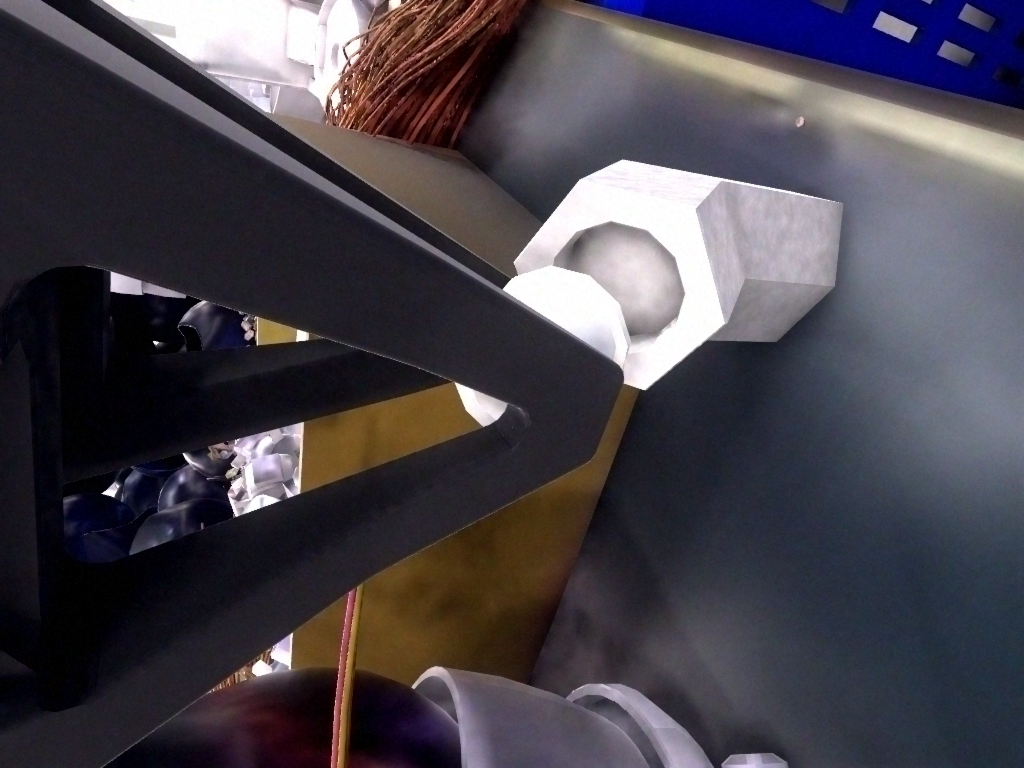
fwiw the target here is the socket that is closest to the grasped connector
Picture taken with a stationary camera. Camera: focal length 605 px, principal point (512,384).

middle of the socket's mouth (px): (613,291)
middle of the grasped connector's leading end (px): (556,339)
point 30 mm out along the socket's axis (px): (551,357)
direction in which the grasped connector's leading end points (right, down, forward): [0.36, -0.40, 0.84]
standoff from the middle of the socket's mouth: 17 mm
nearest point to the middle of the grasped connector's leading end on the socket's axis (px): (582,324)
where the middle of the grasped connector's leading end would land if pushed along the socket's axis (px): (590,305)
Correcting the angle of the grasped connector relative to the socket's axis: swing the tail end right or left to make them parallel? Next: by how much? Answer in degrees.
left, 4°
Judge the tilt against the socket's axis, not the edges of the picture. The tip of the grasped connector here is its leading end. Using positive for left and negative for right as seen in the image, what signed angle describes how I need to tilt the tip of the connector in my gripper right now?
-4°
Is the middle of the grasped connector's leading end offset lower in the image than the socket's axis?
yes
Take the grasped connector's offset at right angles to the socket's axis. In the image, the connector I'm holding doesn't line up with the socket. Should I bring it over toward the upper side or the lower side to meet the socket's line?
upper
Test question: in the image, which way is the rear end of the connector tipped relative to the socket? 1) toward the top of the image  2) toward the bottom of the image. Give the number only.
1
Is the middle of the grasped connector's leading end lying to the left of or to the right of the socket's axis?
left
